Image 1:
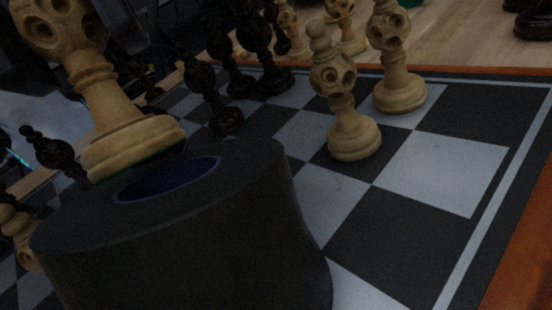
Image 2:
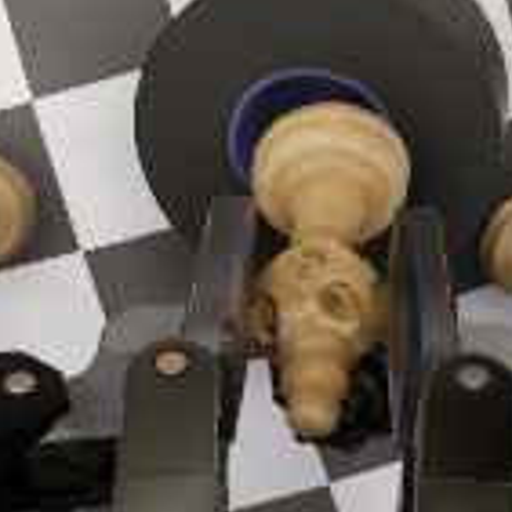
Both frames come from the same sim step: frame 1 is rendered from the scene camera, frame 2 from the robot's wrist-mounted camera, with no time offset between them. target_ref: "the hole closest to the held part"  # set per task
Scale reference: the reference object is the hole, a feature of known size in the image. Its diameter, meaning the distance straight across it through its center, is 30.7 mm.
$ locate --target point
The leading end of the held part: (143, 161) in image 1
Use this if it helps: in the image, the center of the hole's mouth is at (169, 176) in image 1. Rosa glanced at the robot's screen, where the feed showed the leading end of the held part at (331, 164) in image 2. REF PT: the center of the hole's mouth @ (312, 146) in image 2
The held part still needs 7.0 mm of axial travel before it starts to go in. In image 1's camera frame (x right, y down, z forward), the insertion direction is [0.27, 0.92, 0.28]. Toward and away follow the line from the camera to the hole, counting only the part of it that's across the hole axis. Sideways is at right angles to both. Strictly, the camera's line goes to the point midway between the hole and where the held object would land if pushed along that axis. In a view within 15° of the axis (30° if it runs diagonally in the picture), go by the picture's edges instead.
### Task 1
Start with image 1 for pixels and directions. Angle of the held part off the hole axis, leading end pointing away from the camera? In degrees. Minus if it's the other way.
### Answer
-9
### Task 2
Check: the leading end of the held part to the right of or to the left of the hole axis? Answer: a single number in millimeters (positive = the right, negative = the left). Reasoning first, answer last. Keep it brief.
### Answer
Leading end at (143, 161), hole at (169, 176)
Gap along the axis ≈ 7.0 mm
Pushed straight in, it lands at (152, 182)
Its miss has a component of 17.6 px to the left
Scale that way ≈ 3.49 px/mm
Offset = 17.6 / 3.49 = 5.0 mm
=> -5.0
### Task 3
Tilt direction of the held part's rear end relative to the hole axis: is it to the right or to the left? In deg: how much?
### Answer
8° left
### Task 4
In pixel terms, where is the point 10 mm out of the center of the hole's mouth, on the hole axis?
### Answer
(157, 146)
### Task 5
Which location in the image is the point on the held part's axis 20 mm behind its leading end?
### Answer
(106, 100)
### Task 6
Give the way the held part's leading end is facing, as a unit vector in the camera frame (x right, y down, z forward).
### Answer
[0.44, 0.88, 0.19]
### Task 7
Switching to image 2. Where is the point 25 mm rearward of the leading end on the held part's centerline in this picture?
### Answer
(326, 245)
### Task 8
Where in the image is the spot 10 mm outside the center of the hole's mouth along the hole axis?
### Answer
(301, 169)
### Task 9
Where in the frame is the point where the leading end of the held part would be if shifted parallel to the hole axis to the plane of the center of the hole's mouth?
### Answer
(337, 148)
